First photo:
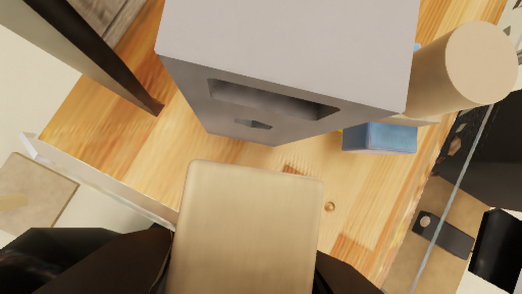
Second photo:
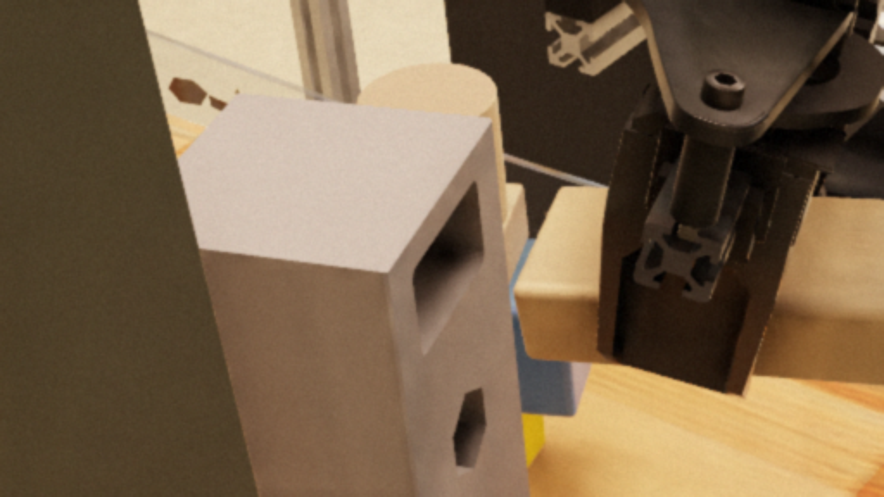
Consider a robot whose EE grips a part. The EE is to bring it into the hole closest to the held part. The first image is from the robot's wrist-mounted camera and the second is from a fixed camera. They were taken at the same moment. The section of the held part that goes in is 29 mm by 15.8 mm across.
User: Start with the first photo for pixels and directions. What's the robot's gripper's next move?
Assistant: Tilt the part's back end 3° further from the camera, pivoting on its leading end. Turn it 5° clockwise, as seen from its back end. Move the part 2.0 mm further from the camera. Then push it straight in.
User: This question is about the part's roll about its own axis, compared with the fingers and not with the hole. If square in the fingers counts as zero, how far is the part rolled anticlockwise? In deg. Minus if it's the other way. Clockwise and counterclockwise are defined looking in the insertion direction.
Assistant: +6
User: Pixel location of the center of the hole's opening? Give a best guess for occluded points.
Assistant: (270, 103)
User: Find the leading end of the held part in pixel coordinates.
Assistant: (256, 169)
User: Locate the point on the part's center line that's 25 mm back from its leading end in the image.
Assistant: (239, 280)
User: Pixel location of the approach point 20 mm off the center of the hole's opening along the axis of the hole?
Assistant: (255, 182)
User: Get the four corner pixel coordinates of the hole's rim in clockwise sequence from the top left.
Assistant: (206, 76), (343, 109), (314, 121), (210, 98)
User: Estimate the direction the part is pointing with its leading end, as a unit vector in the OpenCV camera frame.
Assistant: [0.15, -0.98, 0.13]
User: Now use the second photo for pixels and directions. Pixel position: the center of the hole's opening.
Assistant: (450, 266)
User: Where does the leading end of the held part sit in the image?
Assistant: (541, 270)
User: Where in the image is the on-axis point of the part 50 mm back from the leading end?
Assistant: (842, 289)
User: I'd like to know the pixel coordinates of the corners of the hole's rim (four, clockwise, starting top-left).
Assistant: (476, 176), (485, 260), (423, 360), (411, 273)
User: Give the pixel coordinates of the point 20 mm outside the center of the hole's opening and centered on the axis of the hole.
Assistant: (561, 280)
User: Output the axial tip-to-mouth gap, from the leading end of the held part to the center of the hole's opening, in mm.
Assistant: 16.8 mm
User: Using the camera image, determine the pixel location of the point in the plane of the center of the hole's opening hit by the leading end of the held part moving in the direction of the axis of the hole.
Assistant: (448, 258)
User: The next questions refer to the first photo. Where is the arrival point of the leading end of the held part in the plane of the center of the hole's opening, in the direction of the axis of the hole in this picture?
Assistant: (269, 100)
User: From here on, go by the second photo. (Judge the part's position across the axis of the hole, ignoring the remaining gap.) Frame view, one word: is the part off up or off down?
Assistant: up
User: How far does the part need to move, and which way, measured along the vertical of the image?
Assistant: 1.3 mm toward the bottom
